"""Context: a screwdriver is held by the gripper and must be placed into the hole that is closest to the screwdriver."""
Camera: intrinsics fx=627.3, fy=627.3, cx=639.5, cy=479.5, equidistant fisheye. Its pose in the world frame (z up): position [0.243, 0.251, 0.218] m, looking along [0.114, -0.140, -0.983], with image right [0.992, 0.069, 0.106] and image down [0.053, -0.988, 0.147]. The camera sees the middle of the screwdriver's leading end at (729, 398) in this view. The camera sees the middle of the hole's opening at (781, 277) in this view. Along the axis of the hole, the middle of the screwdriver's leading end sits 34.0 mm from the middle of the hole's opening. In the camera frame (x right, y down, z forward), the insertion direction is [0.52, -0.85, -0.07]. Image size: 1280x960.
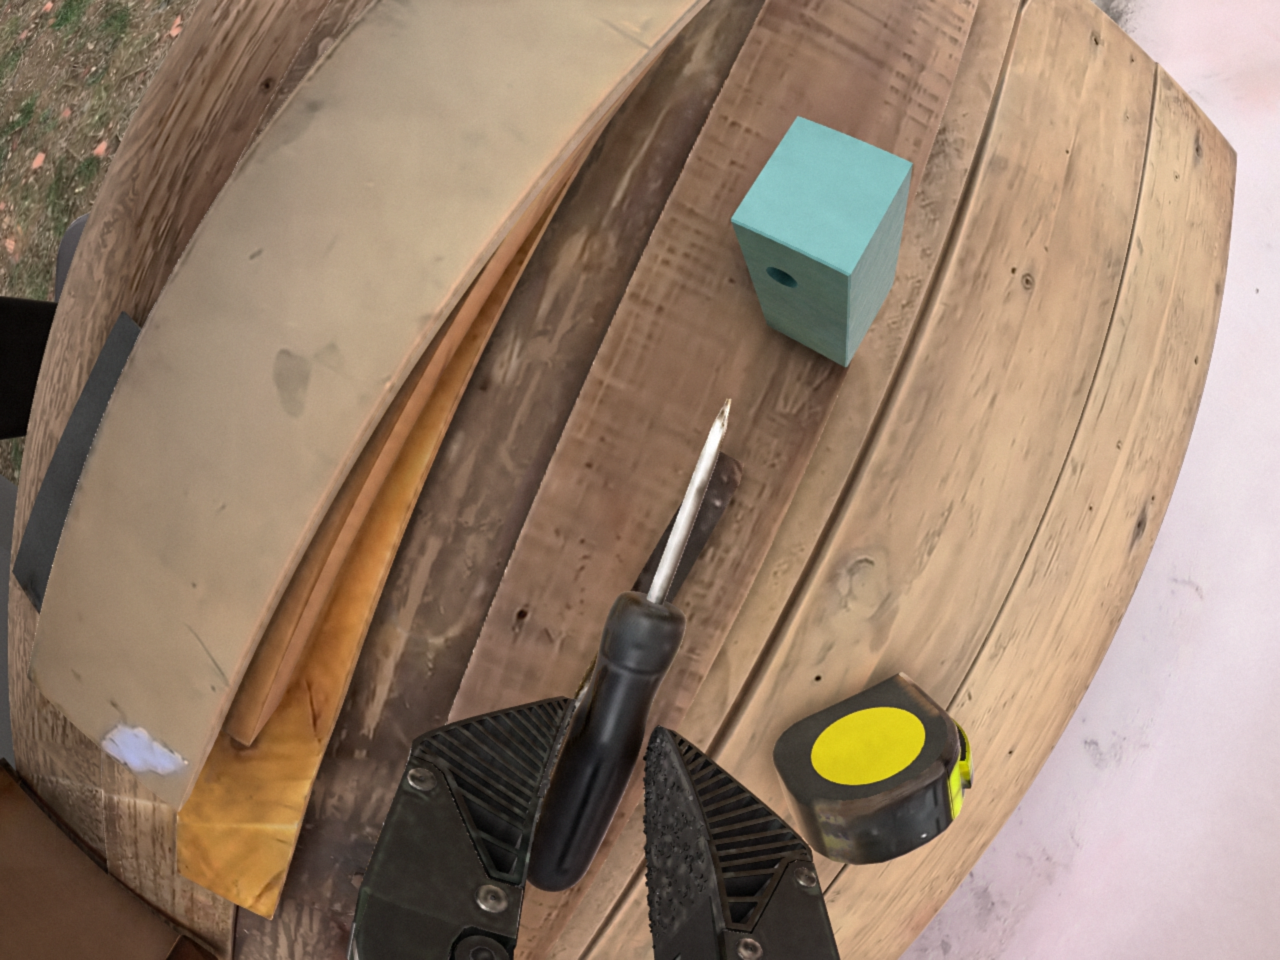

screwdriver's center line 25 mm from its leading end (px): (693, 495)
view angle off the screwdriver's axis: 81 degrees
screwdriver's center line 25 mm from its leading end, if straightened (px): (675, 487)
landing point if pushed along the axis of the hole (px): (798, 284)

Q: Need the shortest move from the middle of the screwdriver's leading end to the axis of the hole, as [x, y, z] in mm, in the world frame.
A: [-3.4, 1.8, -3.2]

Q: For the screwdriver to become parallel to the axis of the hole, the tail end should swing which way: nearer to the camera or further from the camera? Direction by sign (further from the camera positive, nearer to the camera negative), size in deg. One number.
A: 3

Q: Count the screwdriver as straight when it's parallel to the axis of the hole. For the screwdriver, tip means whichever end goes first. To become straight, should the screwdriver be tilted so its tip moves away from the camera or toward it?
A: It should be tilted so its tip moves toward the camera.

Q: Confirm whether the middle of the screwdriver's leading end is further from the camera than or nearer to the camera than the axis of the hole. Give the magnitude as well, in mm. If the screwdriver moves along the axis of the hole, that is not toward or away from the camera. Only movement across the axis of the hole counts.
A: 2.3 mm nearer

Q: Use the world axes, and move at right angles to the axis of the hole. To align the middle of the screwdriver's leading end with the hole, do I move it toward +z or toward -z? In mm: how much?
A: 3.2 mm -z

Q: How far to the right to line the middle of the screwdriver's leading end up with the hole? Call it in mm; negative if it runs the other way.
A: -4.4

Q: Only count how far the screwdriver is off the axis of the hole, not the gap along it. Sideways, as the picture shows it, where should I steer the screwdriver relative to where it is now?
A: Further left

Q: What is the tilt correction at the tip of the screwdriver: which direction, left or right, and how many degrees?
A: Right, 11°

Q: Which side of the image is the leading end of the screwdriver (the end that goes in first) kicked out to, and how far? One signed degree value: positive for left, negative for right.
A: 11°

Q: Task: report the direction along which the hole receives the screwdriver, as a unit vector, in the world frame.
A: [0.46, 0.89, 0.00]
